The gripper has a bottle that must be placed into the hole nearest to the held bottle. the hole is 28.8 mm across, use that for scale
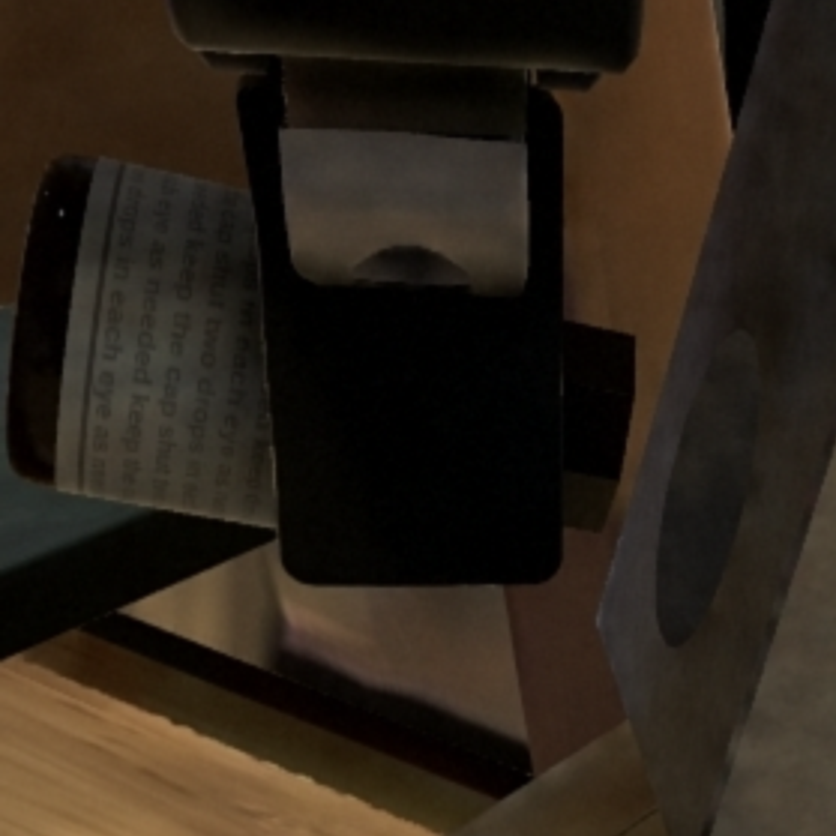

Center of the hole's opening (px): [704, 489]
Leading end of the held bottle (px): [613, 433]
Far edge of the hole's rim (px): [669, 479]
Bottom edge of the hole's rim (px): [668, 646]
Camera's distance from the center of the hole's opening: 19.1 cm
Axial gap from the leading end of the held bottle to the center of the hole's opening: 0.0094 m
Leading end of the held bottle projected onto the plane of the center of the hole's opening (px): [716, 459]

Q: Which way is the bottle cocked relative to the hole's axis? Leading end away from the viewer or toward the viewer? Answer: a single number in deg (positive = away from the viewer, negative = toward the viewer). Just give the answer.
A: -1

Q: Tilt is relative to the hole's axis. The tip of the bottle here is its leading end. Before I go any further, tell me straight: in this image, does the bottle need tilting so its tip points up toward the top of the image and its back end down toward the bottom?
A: No

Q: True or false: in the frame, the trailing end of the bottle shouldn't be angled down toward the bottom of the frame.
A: True

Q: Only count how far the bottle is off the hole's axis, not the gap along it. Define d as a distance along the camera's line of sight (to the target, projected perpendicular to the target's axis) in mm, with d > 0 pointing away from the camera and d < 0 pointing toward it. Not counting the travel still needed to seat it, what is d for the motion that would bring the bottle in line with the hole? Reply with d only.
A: 1.7

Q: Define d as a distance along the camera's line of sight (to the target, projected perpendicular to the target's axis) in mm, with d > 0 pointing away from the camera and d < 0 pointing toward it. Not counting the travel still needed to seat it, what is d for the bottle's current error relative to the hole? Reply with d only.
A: -1.7
